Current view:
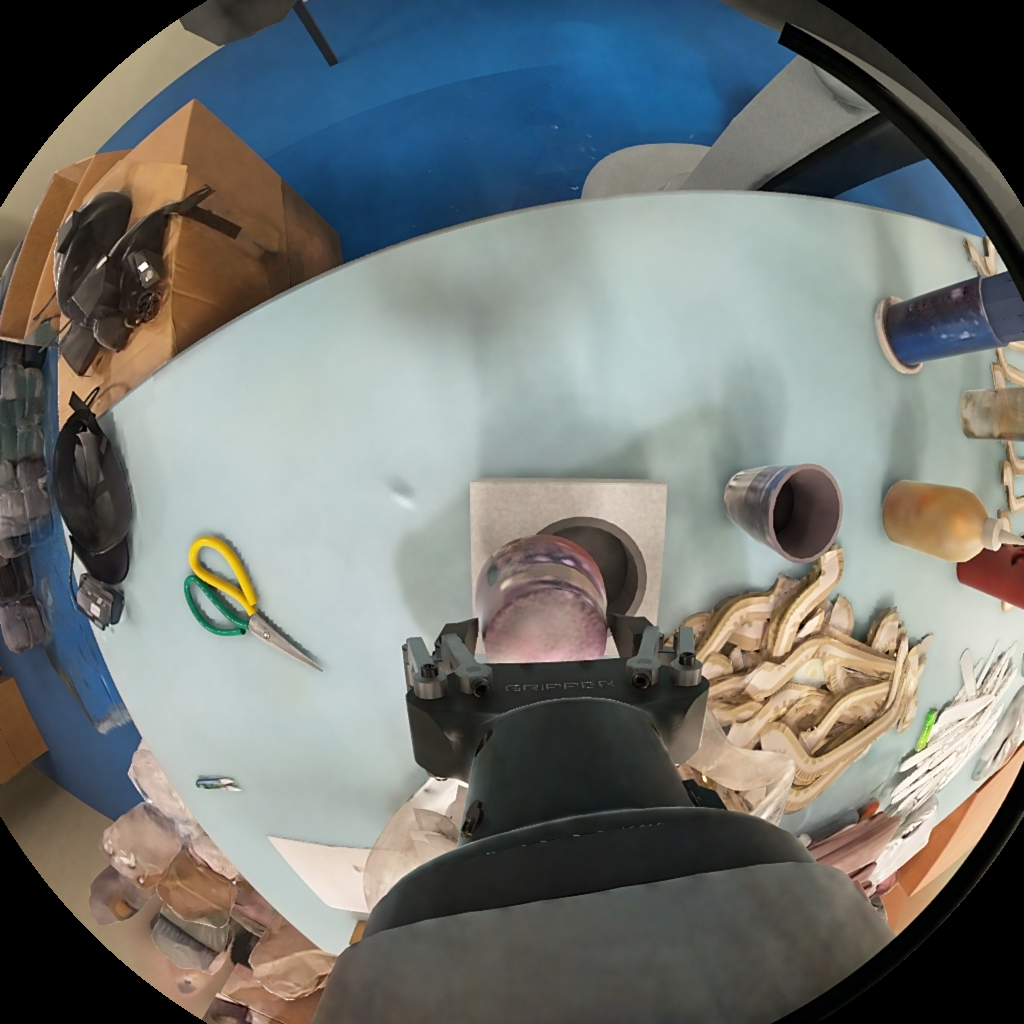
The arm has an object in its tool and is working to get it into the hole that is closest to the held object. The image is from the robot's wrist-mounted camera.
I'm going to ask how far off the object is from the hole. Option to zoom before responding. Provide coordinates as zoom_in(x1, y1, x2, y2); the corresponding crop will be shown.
zoom_in(310, 390, 670, 750)
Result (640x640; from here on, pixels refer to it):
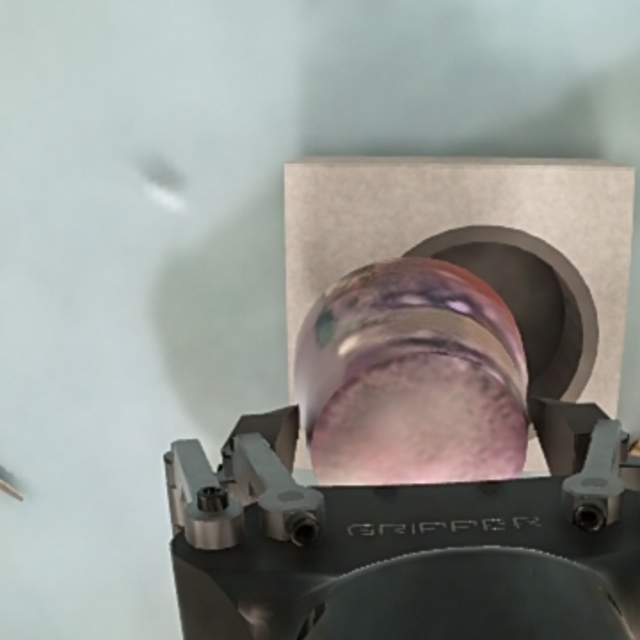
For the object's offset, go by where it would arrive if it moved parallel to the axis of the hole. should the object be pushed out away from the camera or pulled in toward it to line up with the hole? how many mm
pushed out away from the camera, 7.6 mm
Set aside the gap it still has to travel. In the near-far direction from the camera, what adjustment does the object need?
Move it farther from the camera.
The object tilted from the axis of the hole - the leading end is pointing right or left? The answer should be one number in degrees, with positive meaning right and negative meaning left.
-3
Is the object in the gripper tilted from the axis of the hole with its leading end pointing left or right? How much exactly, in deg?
left, 3 degrees
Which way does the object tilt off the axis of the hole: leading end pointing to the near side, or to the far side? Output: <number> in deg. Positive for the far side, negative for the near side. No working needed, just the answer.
-4
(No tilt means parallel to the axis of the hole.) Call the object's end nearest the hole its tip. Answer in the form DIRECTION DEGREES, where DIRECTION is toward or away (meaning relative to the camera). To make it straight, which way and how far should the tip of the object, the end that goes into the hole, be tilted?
away 4
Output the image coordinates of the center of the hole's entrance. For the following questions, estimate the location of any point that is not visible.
(481,344)
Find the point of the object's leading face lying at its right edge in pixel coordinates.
(522,347)
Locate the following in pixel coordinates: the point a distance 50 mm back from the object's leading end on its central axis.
(417,435)
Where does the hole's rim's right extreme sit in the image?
(583,326)
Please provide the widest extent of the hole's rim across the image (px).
208 px
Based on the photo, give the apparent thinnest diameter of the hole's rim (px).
194 px
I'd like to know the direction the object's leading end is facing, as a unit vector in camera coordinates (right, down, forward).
[0.01, -0.20, 0.98]
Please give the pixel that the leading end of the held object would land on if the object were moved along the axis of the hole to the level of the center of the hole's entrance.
(408,338)
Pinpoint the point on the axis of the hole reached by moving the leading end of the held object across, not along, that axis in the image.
(490,375)
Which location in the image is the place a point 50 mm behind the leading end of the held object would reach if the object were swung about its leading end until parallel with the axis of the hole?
(408,426)
